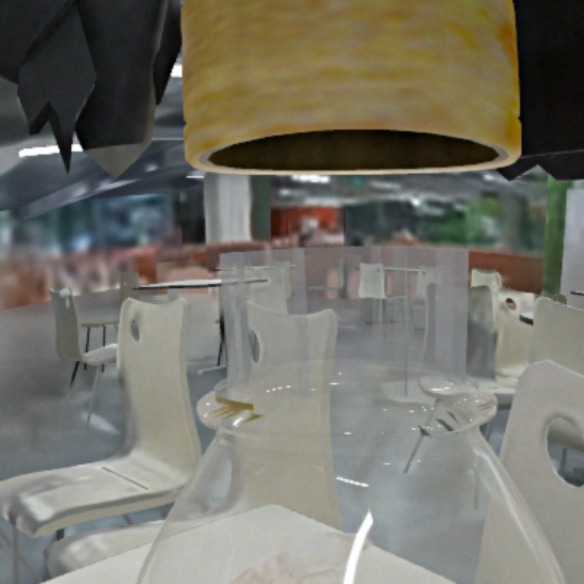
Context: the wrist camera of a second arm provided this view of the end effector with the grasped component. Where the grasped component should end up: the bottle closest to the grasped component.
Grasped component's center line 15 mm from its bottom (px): (347, 13)
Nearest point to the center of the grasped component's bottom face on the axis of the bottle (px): (340, 160)
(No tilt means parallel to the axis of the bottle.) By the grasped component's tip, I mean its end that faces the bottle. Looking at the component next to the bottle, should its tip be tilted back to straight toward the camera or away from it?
Its tip should be tilted back away from the camera.
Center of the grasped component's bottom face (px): (353, 156)
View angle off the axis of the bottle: 89.8 degrees
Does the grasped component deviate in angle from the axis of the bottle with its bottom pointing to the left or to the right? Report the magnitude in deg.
Right, 0.6 degrees
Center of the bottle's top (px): (342, 245)
